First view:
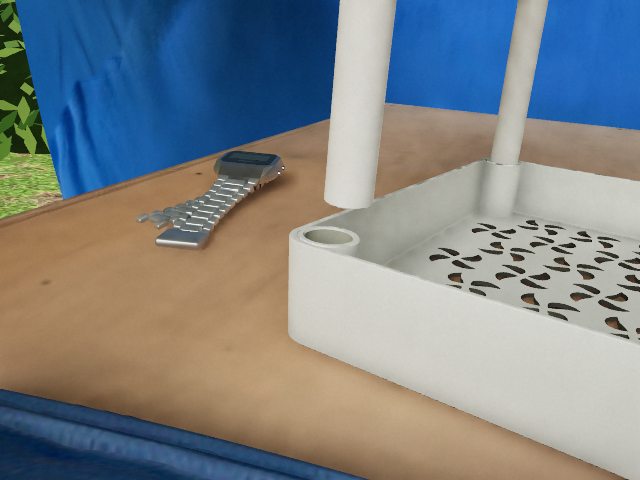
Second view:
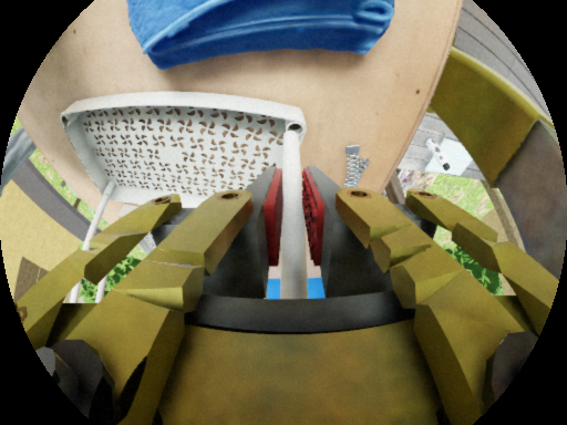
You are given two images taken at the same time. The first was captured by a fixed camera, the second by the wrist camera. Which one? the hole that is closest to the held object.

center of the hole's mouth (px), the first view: [328, 235]
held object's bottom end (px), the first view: [348, 201]
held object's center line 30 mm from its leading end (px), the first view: [360, 76]
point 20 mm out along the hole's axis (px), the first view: [335, 158]
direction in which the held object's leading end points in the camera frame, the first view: [-0.07, 0.92, 0.39]
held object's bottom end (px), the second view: [290, 136]
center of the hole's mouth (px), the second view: [295, 129]
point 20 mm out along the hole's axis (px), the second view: [296, 143]
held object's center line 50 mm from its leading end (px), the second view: [292, 178]
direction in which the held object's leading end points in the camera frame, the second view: [0.01, -0.81, 0.58]
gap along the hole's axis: 9.7 mm
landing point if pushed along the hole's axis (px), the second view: [290, 130]
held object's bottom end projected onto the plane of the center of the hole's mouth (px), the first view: [345, 238]
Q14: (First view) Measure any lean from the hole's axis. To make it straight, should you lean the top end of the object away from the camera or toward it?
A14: away
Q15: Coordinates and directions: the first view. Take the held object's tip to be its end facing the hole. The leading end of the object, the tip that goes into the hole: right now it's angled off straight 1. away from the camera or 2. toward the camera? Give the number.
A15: 1
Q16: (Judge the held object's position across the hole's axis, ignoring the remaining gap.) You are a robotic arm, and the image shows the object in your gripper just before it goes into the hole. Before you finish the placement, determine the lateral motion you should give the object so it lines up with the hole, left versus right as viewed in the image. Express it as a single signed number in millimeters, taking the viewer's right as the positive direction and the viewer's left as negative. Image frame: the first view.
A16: -4.2 mm
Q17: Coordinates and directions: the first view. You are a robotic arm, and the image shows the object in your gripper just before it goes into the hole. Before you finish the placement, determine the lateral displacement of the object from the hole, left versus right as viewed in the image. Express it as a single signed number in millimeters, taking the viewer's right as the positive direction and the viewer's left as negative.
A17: +4.2 mm
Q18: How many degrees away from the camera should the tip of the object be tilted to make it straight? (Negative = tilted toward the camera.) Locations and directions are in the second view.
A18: -4°
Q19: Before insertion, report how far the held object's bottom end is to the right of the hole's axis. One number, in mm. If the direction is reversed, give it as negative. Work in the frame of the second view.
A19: -4.2
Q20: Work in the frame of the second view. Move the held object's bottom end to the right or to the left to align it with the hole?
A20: right
